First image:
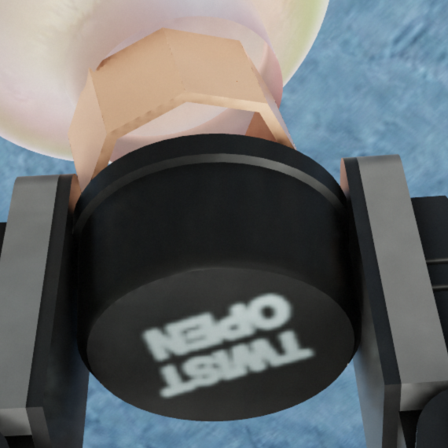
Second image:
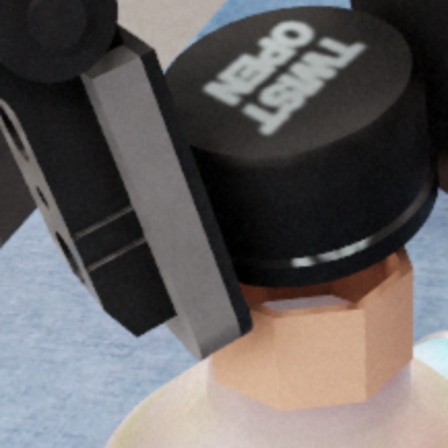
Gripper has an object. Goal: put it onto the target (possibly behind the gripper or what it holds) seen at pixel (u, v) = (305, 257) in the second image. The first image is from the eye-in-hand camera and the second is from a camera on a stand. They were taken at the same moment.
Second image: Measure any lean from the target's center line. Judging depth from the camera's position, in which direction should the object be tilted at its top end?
Away from the camera's position
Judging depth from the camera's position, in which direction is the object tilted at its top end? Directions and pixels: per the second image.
Toward the camera's position
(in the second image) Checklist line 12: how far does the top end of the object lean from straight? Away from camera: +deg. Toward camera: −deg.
-11°
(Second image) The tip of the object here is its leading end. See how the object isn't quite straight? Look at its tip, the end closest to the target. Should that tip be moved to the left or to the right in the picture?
Left
